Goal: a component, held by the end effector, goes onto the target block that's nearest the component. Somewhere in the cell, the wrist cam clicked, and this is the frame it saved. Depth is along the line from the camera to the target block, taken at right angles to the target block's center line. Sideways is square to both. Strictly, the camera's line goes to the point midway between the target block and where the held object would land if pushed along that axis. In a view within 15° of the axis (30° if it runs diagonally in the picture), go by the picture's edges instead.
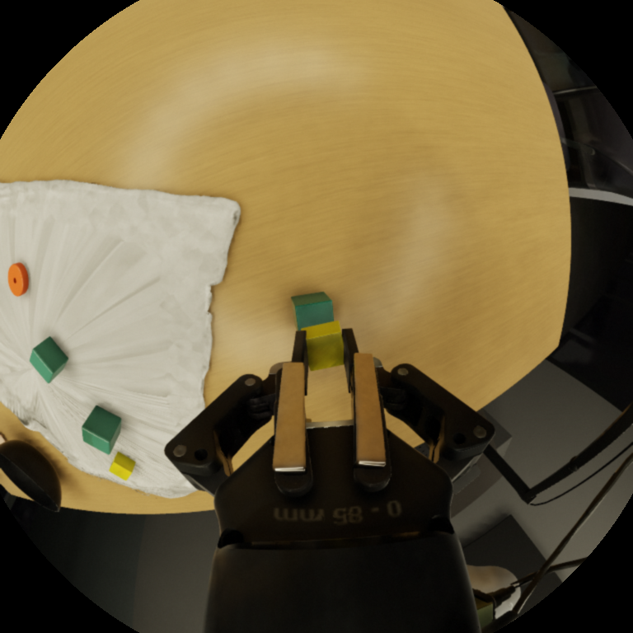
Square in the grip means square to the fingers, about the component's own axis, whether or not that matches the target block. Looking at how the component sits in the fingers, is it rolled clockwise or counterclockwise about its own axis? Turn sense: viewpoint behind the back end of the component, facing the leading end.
counterclockwise
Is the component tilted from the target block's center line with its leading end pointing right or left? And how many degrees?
13° right
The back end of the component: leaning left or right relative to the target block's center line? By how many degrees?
13° left
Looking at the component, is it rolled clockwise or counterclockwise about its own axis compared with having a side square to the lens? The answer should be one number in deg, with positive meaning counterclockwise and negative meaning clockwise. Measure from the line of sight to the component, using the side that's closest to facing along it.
8
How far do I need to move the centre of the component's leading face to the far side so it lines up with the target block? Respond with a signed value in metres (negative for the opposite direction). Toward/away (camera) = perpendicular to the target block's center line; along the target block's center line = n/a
-0.004
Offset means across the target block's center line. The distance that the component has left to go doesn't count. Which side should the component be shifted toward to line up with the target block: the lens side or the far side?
the lens side
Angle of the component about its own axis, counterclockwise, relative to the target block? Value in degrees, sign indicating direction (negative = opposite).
9
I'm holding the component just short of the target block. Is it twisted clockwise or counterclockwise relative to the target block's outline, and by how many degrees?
Counterclockwise, 9 degrees.
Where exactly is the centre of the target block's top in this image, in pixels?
(315, 319)
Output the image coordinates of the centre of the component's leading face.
(323, 339)
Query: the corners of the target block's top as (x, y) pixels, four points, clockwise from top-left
(294, 306), (332, 300), (335, 332), (299, 339)
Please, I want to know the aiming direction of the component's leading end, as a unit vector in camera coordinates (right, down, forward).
[-0.03, -0.47, 0.88]
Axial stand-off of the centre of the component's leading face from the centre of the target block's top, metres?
0.027 m
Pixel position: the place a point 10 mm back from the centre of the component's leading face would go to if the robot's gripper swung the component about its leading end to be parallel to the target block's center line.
(327, 346)
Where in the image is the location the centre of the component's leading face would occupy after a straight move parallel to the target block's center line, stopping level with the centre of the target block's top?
(315, 325)
